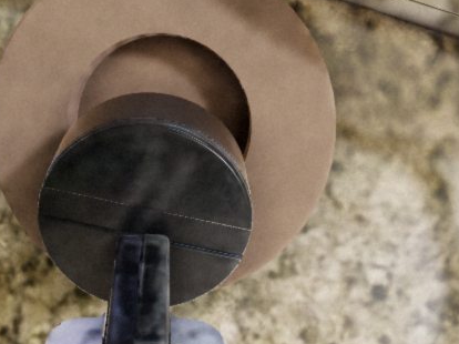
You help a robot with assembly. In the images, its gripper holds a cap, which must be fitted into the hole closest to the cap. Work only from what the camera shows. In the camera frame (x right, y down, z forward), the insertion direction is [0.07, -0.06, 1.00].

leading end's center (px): [149, 181]
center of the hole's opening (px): [158, 126]
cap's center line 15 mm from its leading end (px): [146, 209]
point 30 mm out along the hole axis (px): [144, 139]
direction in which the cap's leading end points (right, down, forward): [0.01, -0.37, 0.93]
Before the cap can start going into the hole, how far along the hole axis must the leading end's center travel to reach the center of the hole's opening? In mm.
Can't tell exactly from nearly end-on: about 1 to 19 mm. A side view would settle it.
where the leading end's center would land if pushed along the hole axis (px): [153, 175]
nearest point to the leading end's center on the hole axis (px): [154, 129]
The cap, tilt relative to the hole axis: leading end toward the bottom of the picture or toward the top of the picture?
up
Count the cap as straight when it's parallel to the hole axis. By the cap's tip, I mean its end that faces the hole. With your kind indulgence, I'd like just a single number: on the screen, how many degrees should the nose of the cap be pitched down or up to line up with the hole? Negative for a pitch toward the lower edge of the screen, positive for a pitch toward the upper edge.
-18°
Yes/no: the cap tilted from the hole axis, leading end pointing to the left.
yes
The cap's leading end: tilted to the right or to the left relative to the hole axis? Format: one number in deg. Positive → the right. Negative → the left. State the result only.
-3
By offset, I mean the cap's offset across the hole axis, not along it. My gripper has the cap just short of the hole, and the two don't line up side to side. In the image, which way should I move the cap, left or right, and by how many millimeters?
Right, 1.4 mm
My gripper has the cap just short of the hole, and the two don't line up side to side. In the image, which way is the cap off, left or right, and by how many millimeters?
Left, 1.4 mm
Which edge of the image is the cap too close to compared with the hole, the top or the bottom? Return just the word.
bottom
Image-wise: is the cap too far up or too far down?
Too far down
